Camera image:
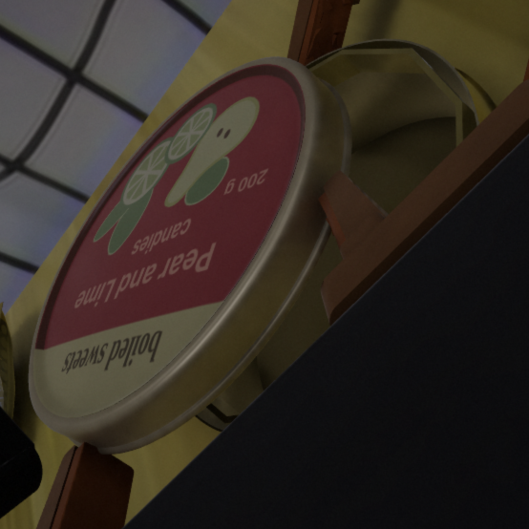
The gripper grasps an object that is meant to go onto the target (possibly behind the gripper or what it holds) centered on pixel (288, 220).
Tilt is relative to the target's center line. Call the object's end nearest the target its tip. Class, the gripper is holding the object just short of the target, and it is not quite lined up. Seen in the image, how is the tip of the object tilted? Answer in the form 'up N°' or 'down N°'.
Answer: down 6°
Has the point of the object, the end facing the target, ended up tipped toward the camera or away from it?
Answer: Toward the camera
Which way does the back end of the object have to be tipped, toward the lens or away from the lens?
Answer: Toward the lens
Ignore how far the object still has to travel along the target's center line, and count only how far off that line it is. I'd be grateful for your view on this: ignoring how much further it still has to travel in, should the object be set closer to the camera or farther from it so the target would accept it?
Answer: closer
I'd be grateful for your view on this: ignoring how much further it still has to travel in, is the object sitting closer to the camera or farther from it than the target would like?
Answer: farther
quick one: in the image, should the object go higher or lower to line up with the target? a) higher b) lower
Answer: a
